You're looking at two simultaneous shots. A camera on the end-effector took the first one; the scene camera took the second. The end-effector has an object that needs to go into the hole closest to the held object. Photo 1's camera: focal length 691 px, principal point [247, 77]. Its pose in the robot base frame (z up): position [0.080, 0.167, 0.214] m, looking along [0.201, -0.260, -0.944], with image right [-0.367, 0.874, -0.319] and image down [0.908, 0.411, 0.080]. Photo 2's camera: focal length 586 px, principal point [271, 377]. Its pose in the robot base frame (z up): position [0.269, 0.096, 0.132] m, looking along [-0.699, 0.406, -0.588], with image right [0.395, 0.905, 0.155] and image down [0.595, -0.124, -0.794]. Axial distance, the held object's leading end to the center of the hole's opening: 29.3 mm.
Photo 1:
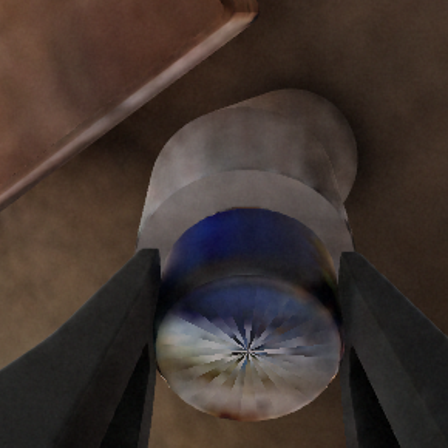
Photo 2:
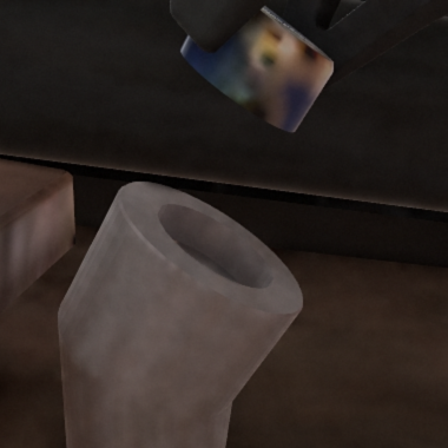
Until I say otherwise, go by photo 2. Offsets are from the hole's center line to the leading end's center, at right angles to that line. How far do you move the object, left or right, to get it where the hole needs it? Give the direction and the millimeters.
13.4 mm right
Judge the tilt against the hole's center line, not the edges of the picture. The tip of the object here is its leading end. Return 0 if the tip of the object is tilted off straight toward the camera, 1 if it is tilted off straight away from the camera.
1
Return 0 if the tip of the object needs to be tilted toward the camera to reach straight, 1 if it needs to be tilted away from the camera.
0
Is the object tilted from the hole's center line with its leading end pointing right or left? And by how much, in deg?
0 deg
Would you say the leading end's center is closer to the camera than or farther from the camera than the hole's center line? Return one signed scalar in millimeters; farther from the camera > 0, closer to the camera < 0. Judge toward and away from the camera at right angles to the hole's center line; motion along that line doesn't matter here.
11.5
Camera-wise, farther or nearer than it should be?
Farther
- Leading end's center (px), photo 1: [248, 283]
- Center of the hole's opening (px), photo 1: [245, 268]
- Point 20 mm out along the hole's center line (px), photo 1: [247, 330]
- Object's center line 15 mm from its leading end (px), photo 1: [248, 346]
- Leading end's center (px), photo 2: [240, 90]
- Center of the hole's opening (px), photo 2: [217, 245]
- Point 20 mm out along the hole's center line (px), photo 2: [264, 171]
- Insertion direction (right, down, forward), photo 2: [-0.55, 0.71, 0.45]
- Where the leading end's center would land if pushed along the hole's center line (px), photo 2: [177, 200]
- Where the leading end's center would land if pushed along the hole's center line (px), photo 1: [245, 198]
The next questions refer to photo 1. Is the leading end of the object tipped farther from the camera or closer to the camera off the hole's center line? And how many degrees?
Closer, 1 deg
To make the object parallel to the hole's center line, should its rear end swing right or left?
Right
